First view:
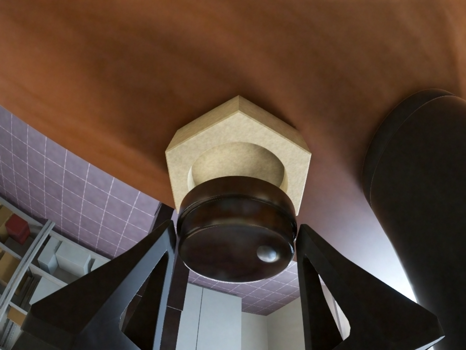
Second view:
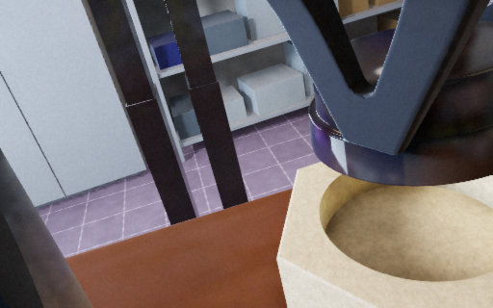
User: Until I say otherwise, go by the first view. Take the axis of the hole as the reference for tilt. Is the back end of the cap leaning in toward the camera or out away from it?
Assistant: away
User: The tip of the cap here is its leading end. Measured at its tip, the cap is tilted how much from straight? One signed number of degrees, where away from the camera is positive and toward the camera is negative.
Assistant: -3°
